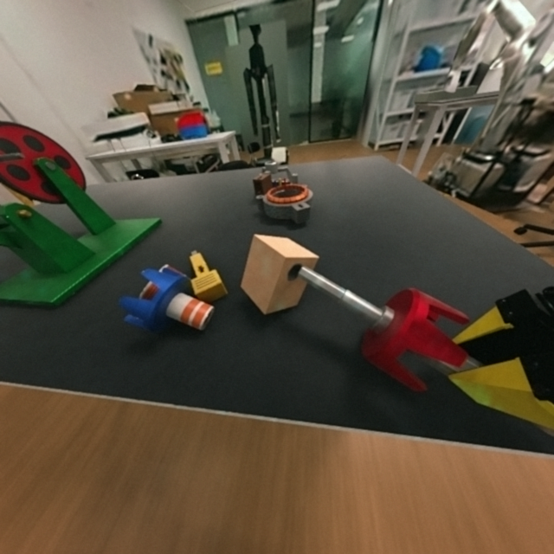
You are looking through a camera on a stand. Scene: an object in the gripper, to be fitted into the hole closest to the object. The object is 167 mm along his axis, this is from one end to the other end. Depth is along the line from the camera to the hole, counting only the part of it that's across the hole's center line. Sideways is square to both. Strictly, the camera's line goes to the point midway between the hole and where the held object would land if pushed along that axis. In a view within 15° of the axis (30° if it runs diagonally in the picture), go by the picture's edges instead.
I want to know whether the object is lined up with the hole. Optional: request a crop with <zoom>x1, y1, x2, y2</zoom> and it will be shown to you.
<zoom>250, 220, 350, 320</zoom>
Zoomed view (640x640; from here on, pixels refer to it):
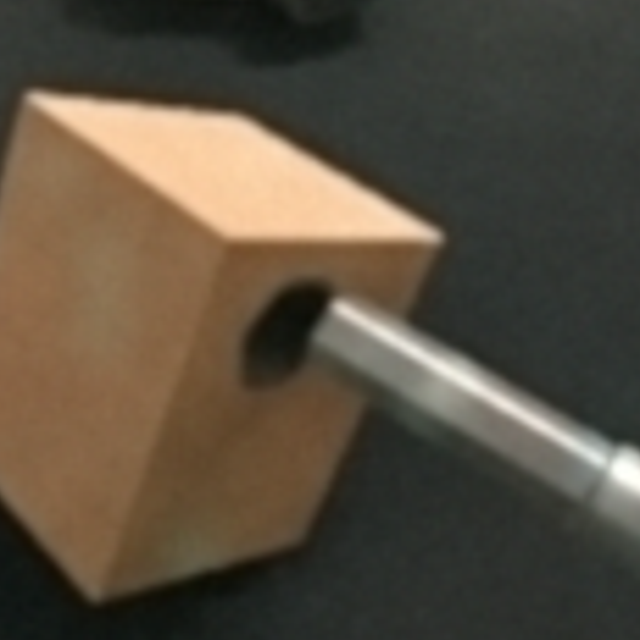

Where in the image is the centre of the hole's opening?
(287, 334)

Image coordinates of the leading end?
(324, 326)

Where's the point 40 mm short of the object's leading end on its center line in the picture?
(609, 497)

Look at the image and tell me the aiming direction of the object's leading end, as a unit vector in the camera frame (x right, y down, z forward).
[-0.80, -0.52, 0.31]

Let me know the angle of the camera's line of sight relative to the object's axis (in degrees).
78°

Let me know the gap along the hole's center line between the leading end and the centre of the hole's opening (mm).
4.4 mm

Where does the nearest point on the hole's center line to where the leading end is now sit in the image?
(309, 350)

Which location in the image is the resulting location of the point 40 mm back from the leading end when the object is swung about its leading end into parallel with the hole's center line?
(582, 511)

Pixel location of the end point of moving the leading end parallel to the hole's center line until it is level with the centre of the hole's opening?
(301, 310)

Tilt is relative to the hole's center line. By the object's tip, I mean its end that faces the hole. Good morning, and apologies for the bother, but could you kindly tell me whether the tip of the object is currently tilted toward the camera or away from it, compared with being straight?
Toward

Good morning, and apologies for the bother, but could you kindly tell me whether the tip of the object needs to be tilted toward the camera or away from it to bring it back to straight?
Away
